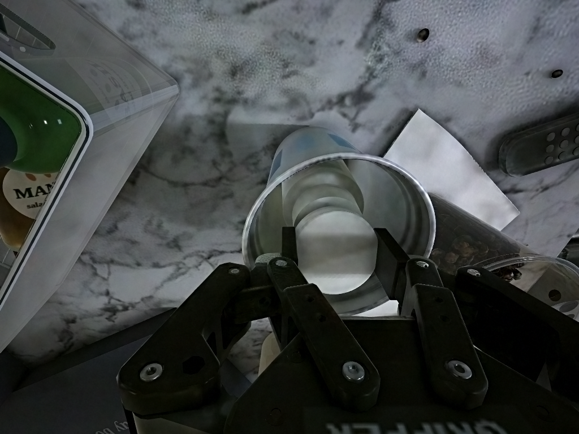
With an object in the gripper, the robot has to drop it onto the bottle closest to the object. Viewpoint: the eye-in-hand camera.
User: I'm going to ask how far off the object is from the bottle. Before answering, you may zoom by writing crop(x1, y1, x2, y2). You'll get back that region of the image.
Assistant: crop(260, 160, 400, 300)
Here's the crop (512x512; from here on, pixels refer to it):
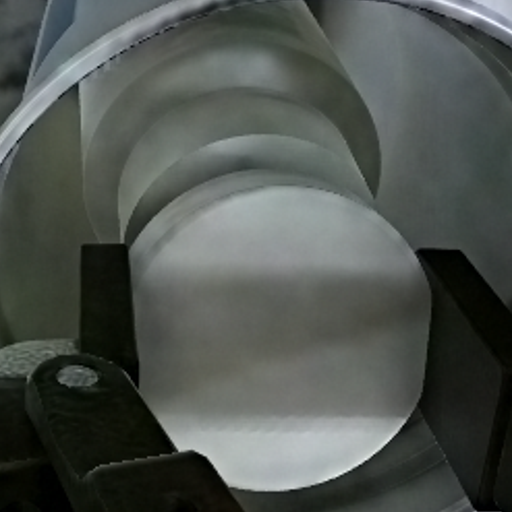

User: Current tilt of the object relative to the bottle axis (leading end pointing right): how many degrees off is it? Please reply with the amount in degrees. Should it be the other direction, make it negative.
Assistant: -6

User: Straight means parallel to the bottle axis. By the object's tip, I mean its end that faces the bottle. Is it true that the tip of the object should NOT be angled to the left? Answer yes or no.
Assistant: yes

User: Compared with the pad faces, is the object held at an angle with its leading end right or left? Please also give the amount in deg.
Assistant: 1° left

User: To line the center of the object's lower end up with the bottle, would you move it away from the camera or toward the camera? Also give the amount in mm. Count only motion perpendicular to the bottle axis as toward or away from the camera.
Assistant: 8 mm toward

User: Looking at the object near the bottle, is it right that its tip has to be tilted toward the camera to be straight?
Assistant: Yes
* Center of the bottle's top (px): (251, 251)
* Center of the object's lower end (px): (262, 316)
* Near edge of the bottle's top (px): (220, 139)
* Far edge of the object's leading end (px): (304, 449)
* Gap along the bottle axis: 7 mm
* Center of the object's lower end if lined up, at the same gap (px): (258, 275)
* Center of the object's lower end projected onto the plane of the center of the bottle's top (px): (255, 291)
